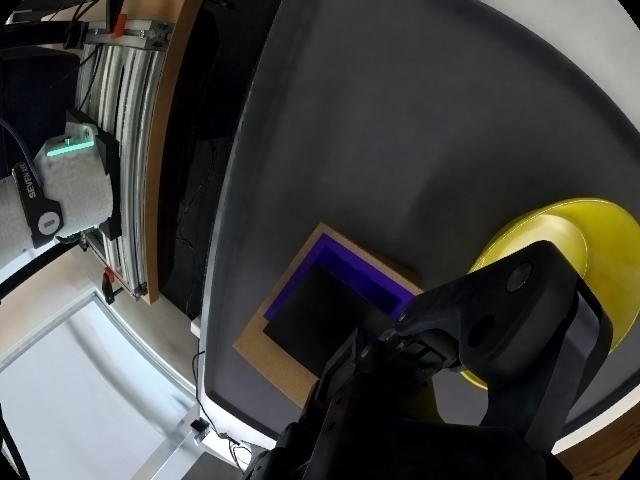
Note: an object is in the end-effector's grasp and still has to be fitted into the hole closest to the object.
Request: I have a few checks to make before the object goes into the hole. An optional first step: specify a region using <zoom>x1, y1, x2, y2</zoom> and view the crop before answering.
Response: <zoom>180, 170, 460, 450</zoom>
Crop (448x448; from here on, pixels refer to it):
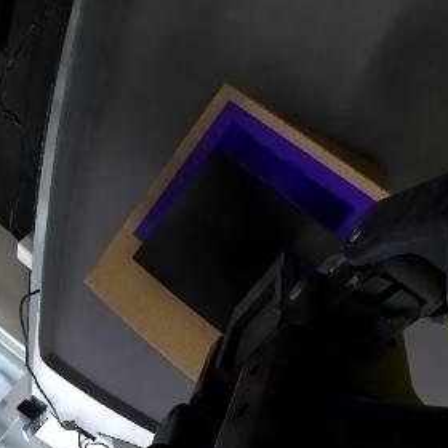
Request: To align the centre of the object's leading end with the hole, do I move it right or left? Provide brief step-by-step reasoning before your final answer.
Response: Leading end at (234,251), hole at (250,223)
Gap along the axis ≈ 10.8 mm
Pushed straight in, it lands at (240,248)
Its miss has a component of 9.8 px left
Scale that way ≈ 2.39 px/mm
Offset = 9.8 / 2.39 = 4.1 mm
Answer: Right
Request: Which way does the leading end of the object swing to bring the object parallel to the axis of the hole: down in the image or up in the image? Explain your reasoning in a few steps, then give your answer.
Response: Leading end at (234,251)
50 mm back along its center line: (212,298)
If it were straight, that would be at (194,267)
The difference has a component of 30.2 px down in the image
At about 3.51 px/mm, that's 30.2 / 3.51 = 8.6 mm
Its rear end leans asin(8.6 / 50) = 10° that way, so its leading end points up in the image
Answer: Down
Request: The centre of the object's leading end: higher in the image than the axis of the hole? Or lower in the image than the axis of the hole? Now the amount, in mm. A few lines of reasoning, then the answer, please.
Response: Leading end at (234,251), hole at (250,223)
Gap along the axis ≈ 10.8 mm
Pushed straight in, it lands at (240,248)
Its miss has a component of 25.4 px down in the image
Scale that way ≈ 2.4 px/mm
Offset = 25.4 / 2.4 = 10.6 mm
Answer: Lower, 10.6 mm
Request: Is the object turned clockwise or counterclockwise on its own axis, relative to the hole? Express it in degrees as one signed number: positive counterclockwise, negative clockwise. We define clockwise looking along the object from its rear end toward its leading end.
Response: -2
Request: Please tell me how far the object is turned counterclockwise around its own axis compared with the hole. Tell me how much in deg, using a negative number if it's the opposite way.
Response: -2
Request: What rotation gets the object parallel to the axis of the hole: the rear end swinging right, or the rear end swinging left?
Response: Left
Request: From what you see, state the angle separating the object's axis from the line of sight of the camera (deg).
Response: 17°
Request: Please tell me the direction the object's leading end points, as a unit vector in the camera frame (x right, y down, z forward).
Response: [0.15, 0.06, 0.99]
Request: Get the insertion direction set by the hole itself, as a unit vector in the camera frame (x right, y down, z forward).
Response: [0.25, 0.22, 0.94]
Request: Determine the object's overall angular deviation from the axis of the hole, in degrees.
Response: 11°
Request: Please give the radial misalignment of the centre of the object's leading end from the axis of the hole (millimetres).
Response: 11.4 mm
